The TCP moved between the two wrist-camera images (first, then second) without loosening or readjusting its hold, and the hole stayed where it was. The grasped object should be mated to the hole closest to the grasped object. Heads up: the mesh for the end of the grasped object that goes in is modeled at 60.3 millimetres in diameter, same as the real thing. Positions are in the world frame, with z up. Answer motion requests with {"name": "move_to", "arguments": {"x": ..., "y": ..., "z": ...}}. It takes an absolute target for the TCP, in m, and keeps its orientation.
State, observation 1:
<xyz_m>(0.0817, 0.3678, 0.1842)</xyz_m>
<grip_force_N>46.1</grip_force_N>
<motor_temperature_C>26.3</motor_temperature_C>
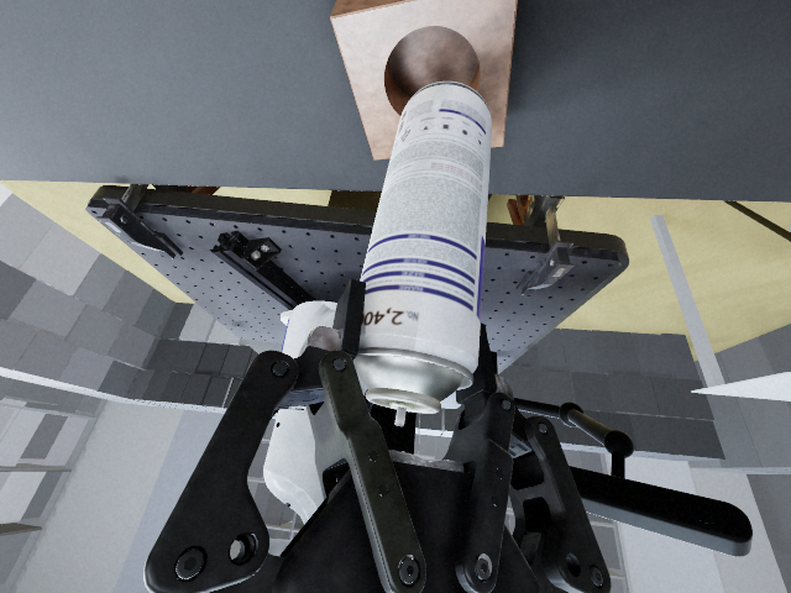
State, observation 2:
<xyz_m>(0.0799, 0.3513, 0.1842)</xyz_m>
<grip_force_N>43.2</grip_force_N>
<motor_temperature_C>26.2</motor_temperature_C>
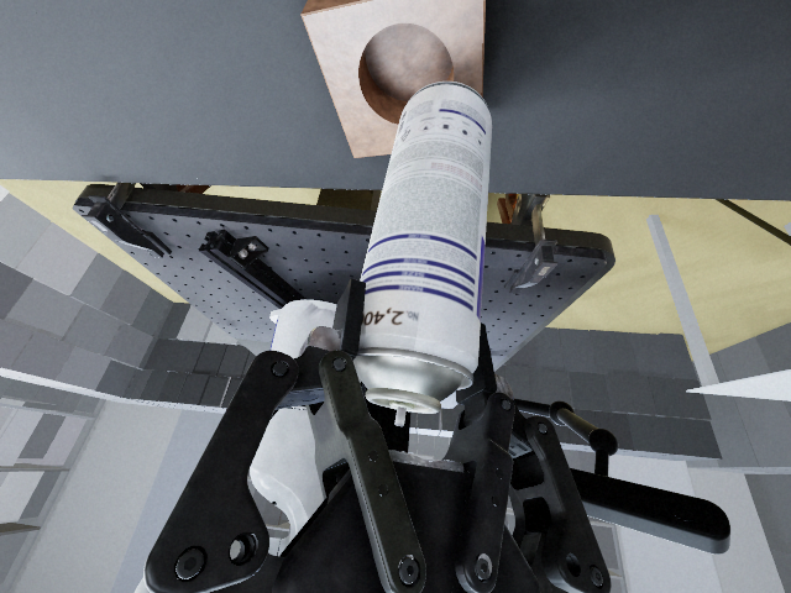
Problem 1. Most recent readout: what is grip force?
43.2 N

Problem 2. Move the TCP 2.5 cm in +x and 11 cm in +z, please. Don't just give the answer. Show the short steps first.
Now at (0.0799, 0.3513, 0.1842)
Move by (0.0250, 0.0000, 0.1100)
x: 0.0799 + 0.0250 = 0.1049
y: 0.3513 + 0.0000 = 0.3513
z: 0.1842 + 0.1100 = 0.2942
Final answer: {"name": "move_to", "arguments": {"x": 0.1049, "y": 0.3513, "z": 0.2942}}

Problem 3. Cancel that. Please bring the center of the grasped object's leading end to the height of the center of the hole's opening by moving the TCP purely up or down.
{"name": "move_to", "arguments": {"x": 0.0799, "y": 0.3513, "z": 0.1680}}
